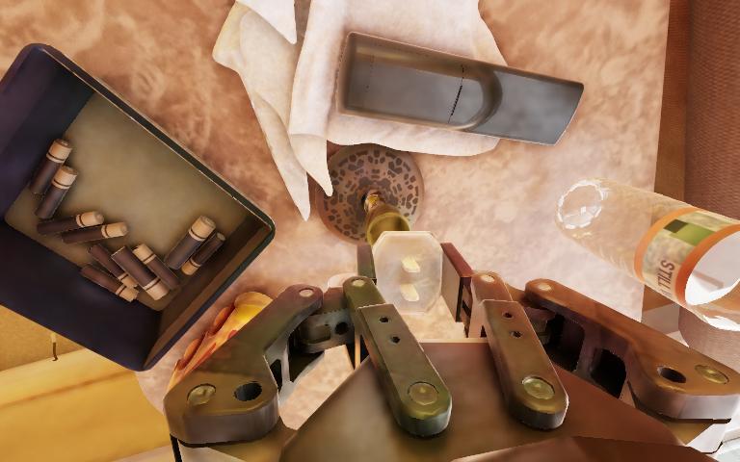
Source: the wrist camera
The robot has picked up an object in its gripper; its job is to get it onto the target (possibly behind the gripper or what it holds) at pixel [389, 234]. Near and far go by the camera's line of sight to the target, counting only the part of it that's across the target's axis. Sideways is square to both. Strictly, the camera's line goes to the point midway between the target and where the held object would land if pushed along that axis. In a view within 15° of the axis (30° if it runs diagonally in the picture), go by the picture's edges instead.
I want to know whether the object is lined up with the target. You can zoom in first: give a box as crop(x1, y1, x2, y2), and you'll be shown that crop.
crop(310, 180, 470, 340)
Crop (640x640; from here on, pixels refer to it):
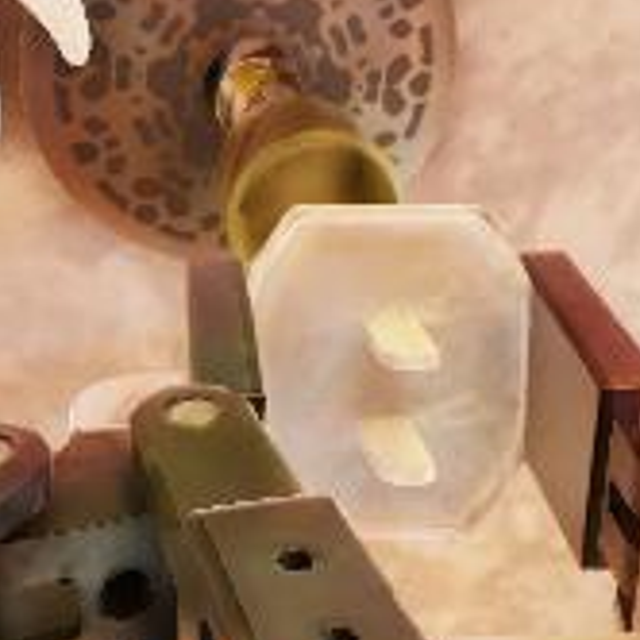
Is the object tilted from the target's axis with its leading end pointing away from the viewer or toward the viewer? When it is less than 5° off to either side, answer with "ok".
Away
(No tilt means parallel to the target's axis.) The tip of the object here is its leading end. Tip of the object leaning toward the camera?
No
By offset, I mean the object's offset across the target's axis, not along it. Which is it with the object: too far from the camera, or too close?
Too close to the camera, 7 mm.
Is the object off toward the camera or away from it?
toward
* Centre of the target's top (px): (318, 218)
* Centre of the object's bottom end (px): (381, 369)
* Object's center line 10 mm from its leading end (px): (397, 395)
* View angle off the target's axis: 25°
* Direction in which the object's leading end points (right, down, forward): [-0.07, -0.17, 0.98]
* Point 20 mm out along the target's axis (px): (344, 270)
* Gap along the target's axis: 60 mm
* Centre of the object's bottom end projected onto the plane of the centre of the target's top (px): (293, 186)
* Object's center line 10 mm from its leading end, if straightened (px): (402, 412)
